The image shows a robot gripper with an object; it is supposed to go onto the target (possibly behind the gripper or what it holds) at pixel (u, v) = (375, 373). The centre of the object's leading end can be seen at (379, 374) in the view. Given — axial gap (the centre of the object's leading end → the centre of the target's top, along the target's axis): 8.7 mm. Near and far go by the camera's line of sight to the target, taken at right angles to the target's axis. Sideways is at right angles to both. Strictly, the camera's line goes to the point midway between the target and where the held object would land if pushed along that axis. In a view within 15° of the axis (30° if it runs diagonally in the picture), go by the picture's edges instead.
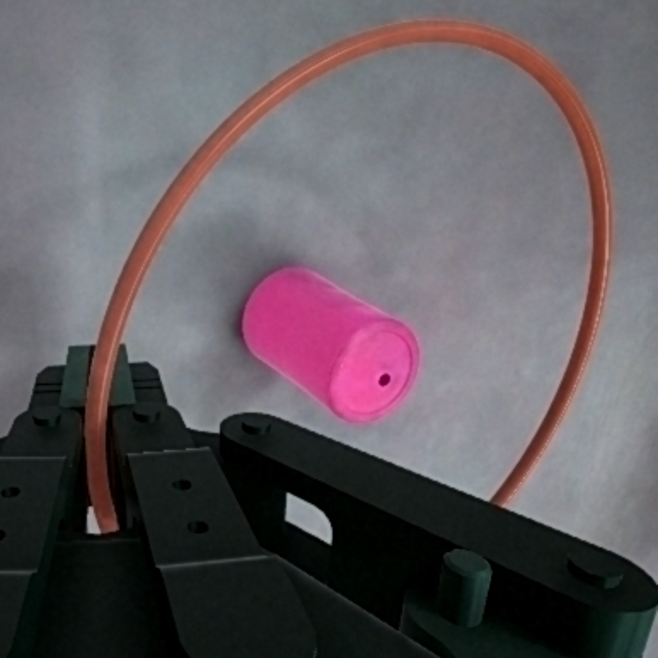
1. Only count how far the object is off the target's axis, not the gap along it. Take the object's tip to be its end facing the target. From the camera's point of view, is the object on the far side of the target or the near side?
The near side

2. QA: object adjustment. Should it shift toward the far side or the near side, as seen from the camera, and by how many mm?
Far side, 8.2 mm

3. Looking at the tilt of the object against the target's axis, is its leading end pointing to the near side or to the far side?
near side

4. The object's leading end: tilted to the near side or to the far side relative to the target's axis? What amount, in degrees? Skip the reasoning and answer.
4.6 degrees to the near side

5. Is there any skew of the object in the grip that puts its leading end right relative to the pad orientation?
no
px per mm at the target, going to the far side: 3.0
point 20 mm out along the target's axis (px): (438, 407)
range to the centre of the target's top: 17.0 cm
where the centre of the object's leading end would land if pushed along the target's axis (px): (354, 360)
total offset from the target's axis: 8.2 mm
